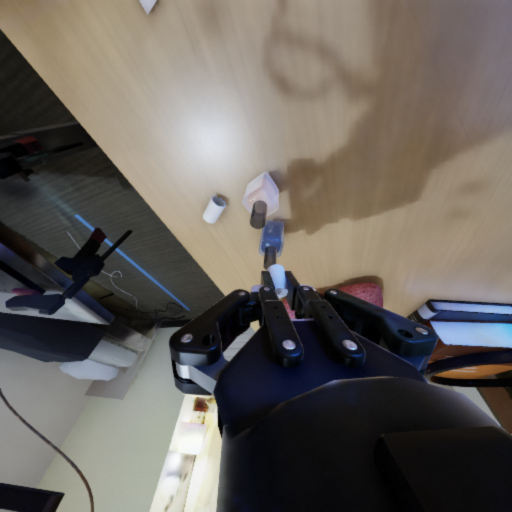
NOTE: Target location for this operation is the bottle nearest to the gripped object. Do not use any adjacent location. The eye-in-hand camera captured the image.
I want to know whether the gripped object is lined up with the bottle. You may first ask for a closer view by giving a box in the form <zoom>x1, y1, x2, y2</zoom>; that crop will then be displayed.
<zoom>230, 240, 330, 340</zoom>
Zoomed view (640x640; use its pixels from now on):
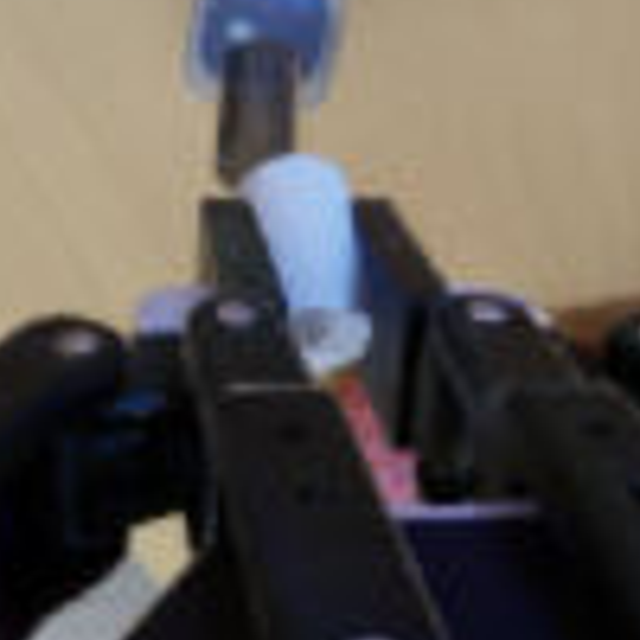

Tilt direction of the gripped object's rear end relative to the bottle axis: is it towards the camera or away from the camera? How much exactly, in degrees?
0°

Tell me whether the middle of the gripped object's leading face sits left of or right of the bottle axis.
right

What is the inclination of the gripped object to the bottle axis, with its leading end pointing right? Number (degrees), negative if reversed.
-8

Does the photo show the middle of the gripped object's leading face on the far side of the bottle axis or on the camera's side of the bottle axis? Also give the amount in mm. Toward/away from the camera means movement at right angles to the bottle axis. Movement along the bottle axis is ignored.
far side, 1.5 mm

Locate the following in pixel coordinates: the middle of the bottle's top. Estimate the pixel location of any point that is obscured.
[255, 171]

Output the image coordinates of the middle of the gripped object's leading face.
[292, 192]

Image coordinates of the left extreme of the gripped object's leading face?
[237, 195]

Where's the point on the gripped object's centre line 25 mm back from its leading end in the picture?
[313, 326]

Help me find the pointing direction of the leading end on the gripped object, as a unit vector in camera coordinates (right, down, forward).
[-0.04, -0.70, 0.71]

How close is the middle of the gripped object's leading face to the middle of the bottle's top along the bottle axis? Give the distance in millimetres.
2.8 mm

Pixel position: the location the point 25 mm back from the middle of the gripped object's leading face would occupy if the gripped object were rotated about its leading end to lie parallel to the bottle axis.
[289, 326]

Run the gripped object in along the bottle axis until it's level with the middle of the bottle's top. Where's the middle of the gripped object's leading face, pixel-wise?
[292, 179]
